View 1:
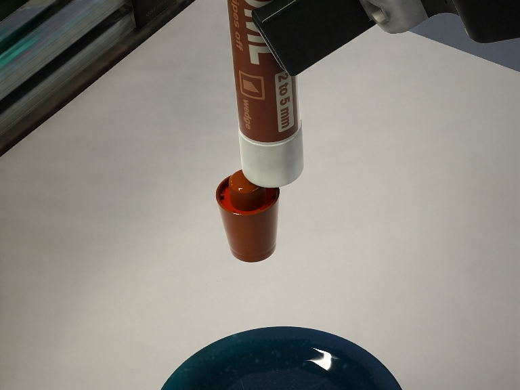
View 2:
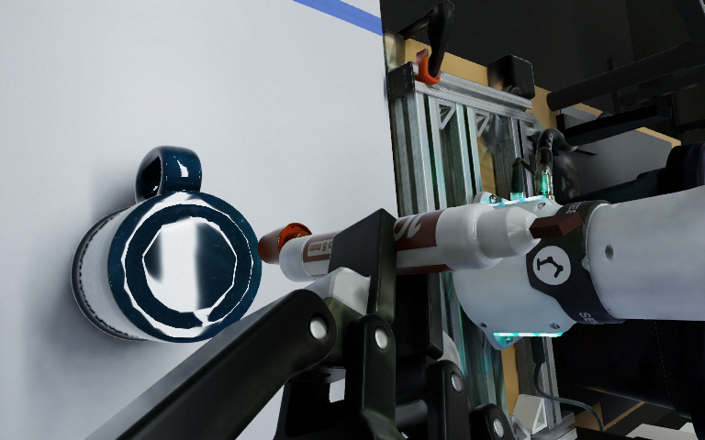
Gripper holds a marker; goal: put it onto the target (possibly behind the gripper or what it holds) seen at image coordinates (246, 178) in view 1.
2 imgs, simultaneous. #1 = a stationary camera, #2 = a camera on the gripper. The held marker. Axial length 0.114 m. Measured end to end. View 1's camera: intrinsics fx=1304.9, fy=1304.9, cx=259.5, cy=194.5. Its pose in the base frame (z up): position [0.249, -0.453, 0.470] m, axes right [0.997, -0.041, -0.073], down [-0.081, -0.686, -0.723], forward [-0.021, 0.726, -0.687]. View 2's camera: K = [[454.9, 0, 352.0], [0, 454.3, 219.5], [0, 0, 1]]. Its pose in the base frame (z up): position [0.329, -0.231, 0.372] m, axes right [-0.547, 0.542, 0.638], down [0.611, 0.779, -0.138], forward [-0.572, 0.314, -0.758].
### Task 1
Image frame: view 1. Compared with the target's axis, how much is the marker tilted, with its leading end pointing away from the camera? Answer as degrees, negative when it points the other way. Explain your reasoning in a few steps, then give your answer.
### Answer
If it were straight, the marker would be seen about 48° from end-on
It's seen about 47° from end-on
Its rear end leans 48 - 47 = 1° toward the camera, so its leading end points away from the camera
Answer: 1
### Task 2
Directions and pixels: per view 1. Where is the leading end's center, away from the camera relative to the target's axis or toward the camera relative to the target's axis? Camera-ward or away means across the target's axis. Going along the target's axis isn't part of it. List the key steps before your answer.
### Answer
View 1: leading end at [272, 166], target at [246, 178]
View 2: leading end at [297, 260], target at [304, 243]
Let g be the gap along the axis, d the offset away from view 1's camera, and s the offset to the right in view 1
s ≈ 8.1 mm
In view 1 it looks 2.6 mm out along the axis: 0.74 g + 0.68 d - 0.01 s = 2.6
In view 2 it looks 6.5 mm across the axis (down is positive): 0.84 d + 0.55 s = 6.5
Solving: g = 1.4 mm, d = 2.4 mm
Answer: Away
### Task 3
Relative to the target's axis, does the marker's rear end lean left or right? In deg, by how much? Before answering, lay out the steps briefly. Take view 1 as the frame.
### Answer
Leading end at [272, 166]
30 mm back along its center line: [267, 87]
If it were straight, that would be at [265, 86]
The difference has a component of 1.2 px right
At about 3.63 px/mm, that's 1.2 / 3.63 = 0.3 mm
Its rear end leans asin(0.3 / 30) = 1° that way, so its leading end points left
Answer: 1° right
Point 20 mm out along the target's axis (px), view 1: [240, 126]
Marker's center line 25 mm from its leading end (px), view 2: [334, 255]
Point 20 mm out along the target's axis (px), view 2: [333, 237]
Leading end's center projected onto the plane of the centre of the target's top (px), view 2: [296, 260]
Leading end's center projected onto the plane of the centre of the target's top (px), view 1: [273, 170]
